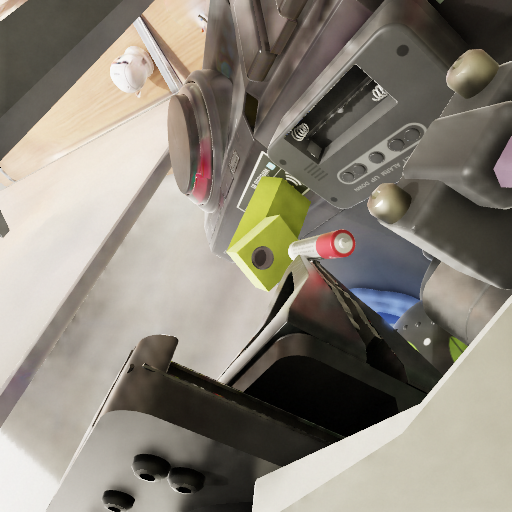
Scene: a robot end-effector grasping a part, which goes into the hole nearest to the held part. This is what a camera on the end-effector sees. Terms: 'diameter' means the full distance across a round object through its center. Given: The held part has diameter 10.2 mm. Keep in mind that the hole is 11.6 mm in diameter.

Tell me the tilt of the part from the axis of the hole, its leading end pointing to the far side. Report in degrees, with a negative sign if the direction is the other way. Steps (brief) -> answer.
Leading end at (297, 251)
30 mm back along its center line: (326, 246)
If it were straight, that would be at (329, 253)
The difference has a component of 3.8 px to the near side
At about 2.2 px/mm, that's 3.8 / 2.2 = 1.7 mm
Its rear end leans asin(1.7 / 30) = 3° that way, so its leading end points to the far side
Answer: 3
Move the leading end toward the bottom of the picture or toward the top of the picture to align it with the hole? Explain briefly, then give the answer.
Leading end at (297, 251), hole at (262, 257)
Gap along the axis ≈ 27.5 mm
Pushed straight in, it lands at (276, 250)
Its miss has a component of 8.8 px toward the top of the picture
Scale that way ≈ 1.79 px/mm
Offset = 8.8 / 1.79 = 4.9 mm
Answer: Down
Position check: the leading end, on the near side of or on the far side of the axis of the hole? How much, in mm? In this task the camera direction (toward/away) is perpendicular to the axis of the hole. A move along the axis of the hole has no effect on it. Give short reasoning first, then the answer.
Leading end at (297, 251), hole at (262, 257)
Gap along the axis ≈ 27.5 mm
Pushed straight in, it lands at (276, 250)
Its miss has a component of 13.3 px to the far side
Scale that way ≈ 1.67 px/mm
Offset = 13.3 / 1.67 = 8.0 mm
Answer: 8.0 mm to the far side
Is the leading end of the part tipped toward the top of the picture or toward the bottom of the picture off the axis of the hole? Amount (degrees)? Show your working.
Leading end at (297, 251)
30 mm back along its center line: (326, 246)
If it were straight, that would be at (329, 253)
The difference has a component of 6.7 px toward the top of the picture
At about 2.5 px/mm, that's 6.7 / 2.5 = 2.7 mm
Its rear end leans asin(2.7 / 30) = 5° that way, so its leading end points toward the bottom of the picture
Answer: 5° down
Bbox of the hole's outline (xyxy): [252, 247, 272, 268]
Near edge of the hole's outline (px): (252, 257)
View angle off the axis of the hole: 20°
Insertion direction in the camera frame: [-0.31, -0.04, 0.95]
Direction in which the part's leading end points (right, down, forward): [-0.26, 0.06, 0.96]
